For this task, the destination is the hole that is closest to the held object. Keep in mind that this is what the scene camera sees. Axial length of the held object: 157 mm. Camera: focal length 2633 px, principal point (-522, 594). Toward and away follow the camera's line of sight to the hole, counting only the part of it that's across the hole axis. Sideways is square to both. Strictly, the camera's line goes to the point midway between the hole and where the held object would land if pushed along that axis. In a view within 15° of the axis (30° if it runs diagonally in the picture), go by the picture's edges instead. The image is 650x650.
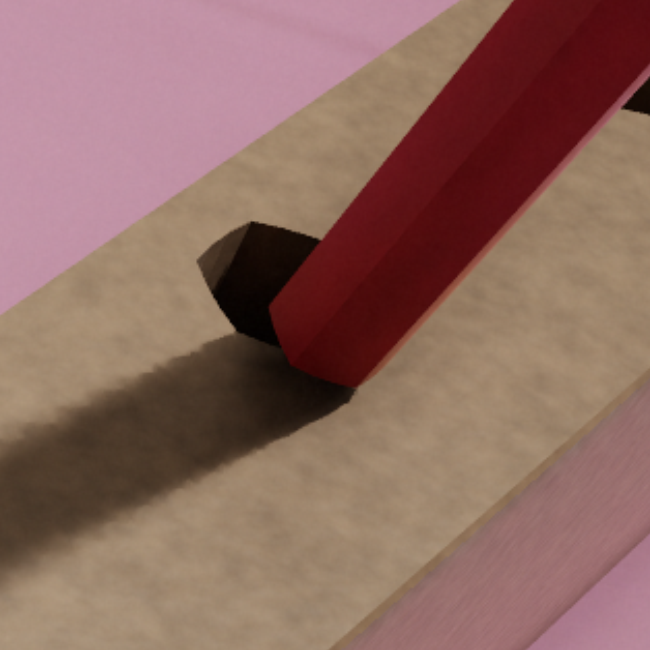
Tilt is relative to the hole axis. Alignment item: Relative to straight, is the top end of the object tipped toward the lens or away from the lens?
The top end is tipped 11° toward the lens.
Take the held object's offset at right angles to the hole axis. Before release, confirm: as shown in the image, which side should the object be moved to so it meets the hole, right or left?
Left
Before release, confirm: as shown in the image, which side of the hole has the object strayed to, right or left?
Right
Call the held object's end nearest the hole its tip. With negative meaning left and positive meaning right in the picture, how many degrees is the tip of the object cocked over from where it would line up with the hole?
-8°
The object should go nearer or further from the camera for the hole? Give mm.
Further, 5.9 mm.
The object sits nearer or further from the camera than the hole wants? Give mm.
Nearer, 5.9 mm.
